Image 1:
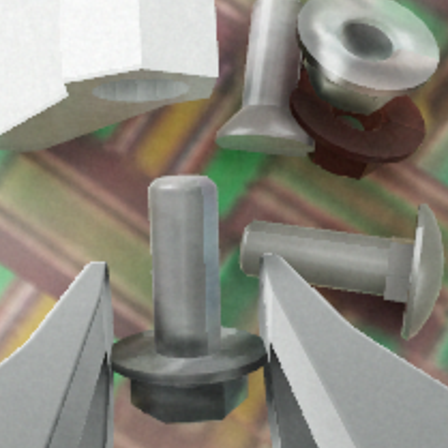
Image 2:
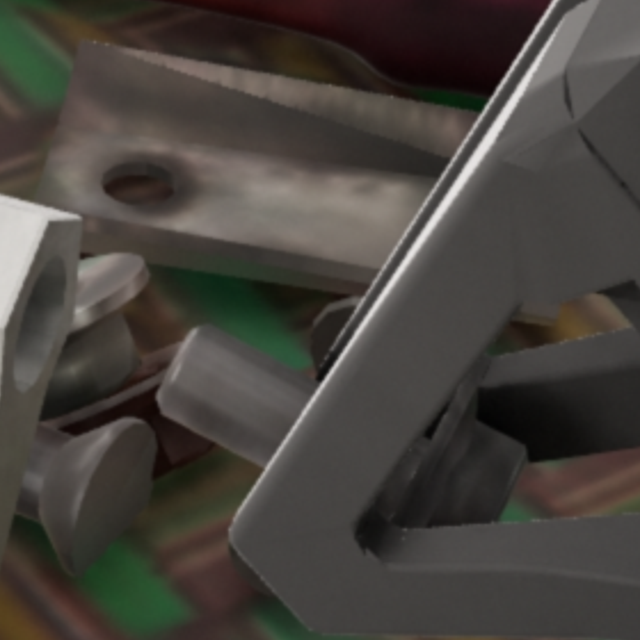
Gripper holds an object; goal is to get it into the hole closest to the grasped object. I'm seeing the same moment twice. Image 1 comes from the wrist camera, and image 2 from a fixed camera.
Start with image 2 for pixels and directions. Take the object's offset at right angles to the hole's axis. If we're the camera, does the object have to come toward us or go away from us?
toward us
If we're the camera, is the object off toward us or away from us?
away from us
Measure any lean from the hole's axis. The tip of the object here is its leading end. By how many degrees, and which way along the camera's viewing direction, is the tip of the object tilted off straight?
9° toward the camera
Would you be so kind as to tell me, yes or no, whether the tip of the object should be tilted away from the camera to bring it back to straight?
Yes
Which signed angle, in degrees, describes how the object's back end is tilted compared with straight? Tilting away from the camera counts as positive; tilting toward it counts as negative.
+9°
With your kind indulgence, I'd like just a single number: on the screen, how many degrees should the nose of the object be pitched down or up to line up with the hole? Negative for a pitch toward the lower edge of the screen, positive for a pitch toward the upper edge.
-12°
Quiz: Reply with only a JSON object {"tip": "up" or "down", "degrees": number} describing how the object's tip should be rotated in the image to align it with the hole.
{"tip": "down", "degrees": 12}
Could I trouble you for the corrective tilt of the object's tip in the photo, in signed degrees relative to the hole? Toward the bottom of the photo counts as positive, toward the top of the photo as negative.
+12°
